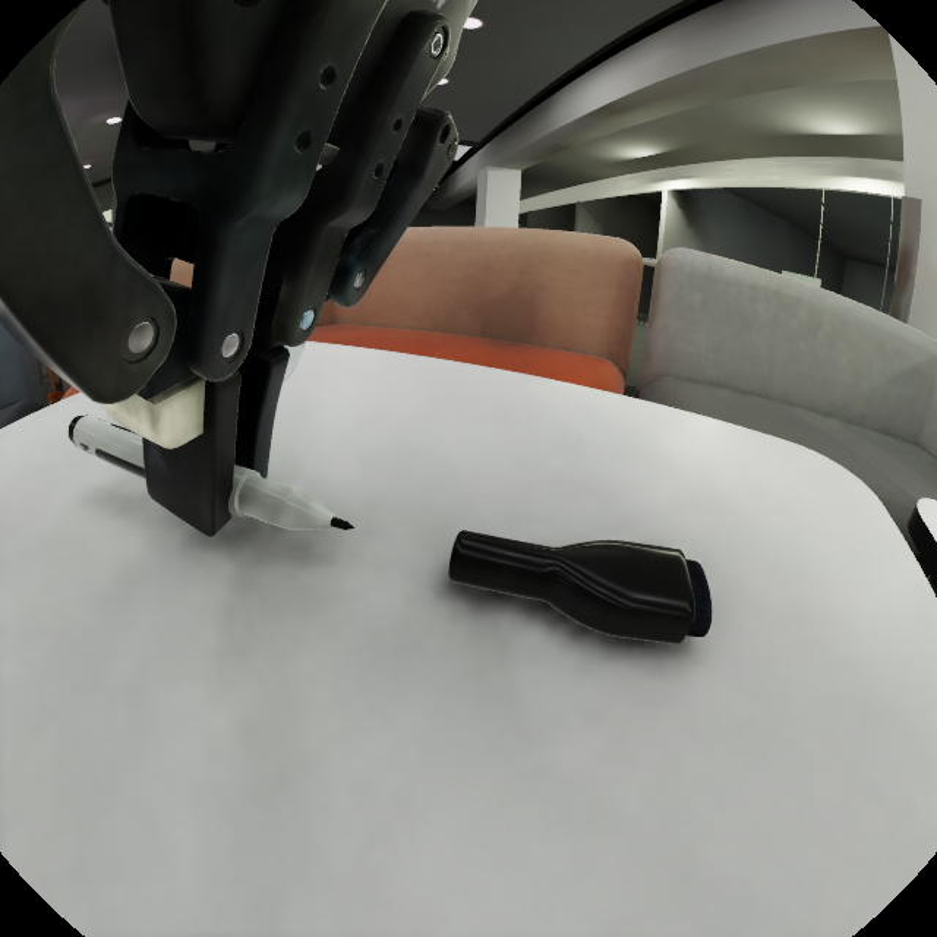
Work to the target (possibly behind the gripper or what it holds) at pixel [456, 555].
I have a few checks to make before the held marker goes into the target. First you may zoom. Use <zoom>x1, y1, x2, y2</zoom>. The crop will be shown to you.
<zoom>240, 380, 560, 700</zoom>
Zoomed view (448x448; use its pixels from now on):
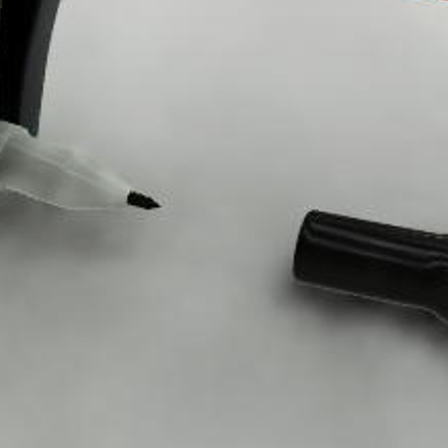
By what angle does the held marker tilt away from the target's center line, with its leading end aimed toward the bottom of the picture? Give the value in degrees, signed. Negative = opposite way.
2
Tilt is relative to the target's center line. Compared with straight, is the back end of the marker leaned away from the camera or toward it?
Toward the camera
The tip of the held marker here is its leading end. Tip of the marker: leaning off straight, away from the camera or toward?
Away
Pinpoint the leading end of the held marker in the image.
[161, 207]
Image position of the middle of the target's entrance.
[303, 245]
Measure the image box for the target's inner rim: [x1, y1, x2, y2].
[293, 214, 312, 276]
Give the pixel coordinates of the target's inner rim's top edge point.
[310, 214]
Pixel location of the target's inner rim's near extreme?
[296, 244]
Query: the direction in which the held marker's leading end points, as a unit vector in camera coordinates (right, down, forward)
[0.97, 0.23, -0.10]
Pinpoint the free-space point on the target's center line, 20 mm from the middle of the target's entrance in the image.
[170, 214]
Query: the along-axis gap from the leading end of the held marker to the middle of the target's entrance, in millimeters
20.0
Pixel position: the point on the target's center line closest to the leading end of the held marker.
[170, 214]
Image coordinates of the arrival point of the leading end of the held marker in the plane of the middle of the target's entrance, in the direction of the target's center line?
[299, 239]
